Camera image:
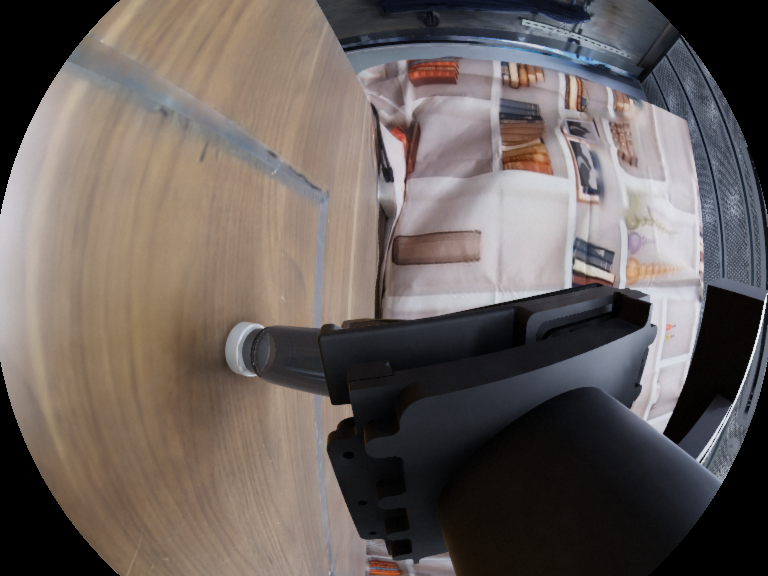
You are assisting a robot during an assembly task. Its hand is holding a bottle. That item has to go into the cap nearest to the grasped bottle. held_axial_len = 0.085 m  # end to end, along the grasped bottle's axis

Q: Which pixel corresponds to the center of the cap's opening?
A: (255, 350)
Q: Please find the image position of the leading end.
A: (259, 351)
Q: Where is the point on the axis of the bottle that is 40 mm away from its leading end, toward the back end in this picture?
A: (308, 359)
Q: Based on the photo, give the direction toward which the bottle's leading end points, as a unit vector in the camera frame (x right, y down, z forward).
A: [-0.93, 0.02, 0.36]
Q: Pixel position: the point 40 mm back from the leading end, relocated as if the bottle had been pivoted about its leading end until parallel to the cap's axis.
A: (313, 362)
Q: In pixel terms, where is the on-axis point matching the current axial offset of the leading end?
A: (259, 351)
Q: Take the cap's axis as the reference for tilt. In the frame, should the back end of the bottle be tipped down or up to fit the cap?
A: down
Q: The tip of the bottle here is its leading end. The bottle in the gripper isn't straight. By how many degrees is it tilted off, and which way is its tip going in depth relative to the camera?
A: 9°, tip away from the camera
